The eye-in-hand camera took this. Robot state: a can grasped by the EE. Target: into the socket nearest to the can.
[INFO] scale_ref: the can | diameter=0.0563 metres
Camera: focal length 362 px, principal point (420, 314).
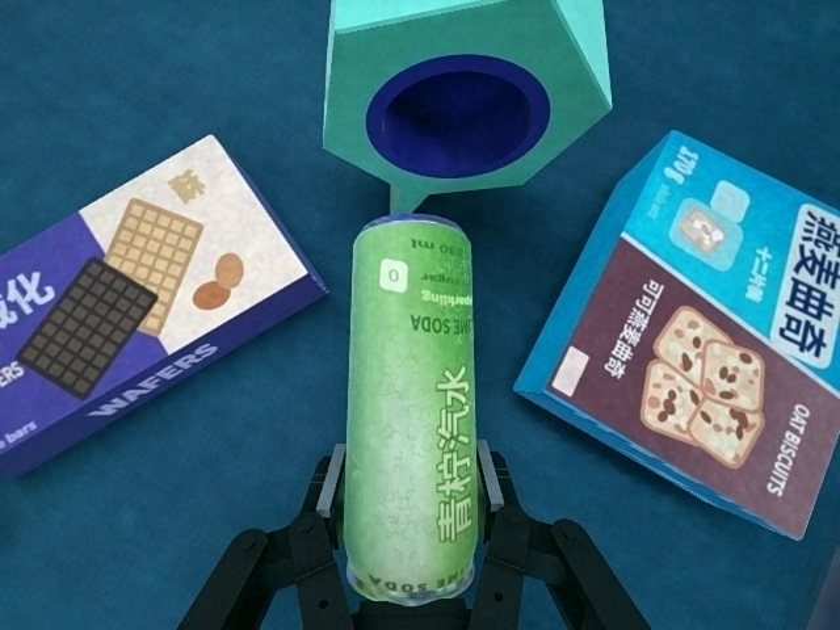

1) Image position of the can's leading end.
(412, 235)
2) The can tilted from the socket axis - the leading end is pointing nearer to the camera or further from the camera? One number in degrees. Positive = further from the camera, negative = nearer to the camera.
1
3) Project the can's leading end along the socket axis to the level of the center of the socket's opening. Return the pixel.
(412, 176)
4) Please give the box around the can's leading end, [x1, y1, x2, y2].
[360, 212, 464, 252]
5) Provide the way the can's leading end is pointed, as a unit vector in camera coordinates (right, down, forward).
[0.00, -0.98, 0.17]
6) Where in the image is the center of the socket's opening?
(455, 131)
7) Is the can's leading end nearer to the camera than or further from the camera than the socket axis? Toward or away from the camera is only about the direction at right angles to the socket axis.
further
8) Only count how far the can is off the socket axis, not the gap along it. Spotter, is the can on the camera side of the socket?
No
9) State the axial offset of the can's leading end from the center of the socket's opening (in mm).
31
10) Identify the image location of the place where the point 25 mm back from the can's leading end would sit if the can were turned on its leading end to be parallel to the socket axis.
(412, 285)
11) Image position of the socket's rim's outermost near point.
(461, 71)
